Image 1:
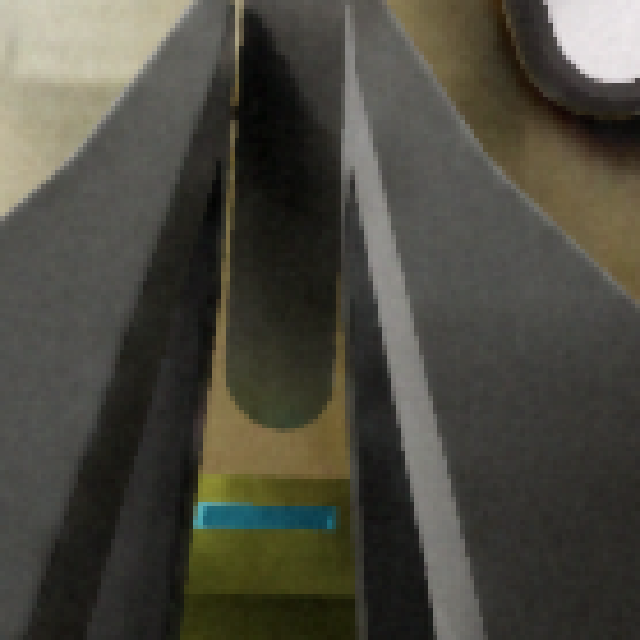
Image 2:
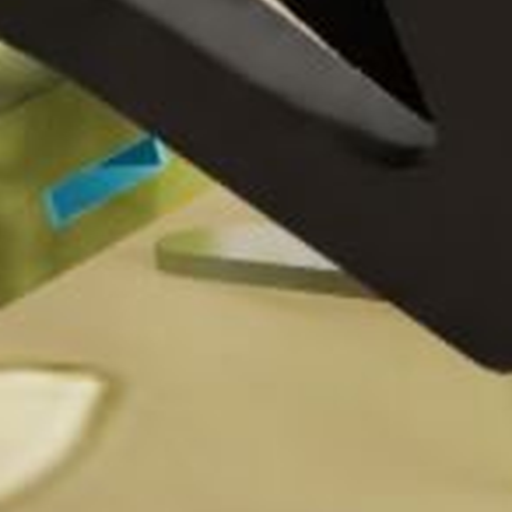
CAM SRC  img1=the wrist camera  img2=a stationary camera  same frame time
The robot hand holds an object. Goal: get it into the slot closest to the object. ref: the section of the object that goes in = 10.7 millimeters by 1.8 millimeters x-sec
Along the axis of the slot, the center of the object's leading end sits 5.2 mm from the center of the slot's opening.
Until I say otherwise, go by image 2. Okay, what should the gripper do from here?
Swing the object's rear end 4° up in the image, pivoting on its leading end. Turn it 12° counterclockwise, as seen from its rear end. Shift the object 5 mm up in the image and 2 mm towards the camera. Then push it straight in.
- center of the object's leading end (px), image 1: x=277, y=424
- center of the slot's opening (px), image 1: x=266, y=516
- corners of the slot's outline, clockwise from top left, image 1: x=204, y=504, x=330, y=507, x=330, y=529, x=201, y=527
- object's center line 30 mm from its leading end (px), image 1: x=292, y=113
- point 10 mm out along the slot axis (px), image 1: x=271, y=415
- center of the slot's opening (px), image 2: x=106, y=178
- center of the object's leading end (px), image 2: x=173, y=244
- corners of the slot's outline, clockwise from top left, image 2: x=49, y=191, x=152, y=134, x=162, y=165, x=59, y=223
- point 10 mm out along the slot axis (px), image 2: x=209, y=177
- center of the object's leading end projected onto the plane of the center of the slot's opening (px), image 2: x=120, y=243
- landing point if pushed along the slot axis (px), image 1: x=275, y=474
